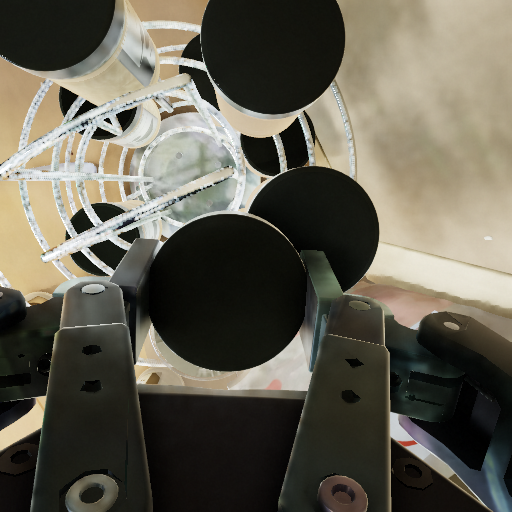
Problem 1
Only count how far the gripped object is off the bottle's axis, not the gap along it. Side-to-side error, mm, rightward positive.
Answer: 9.4 mm
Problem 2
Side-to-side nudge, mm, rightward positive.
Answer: -9.4 mm
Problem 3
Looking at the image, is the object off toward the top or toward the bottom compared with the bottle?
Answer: It's off toward the top of the image.
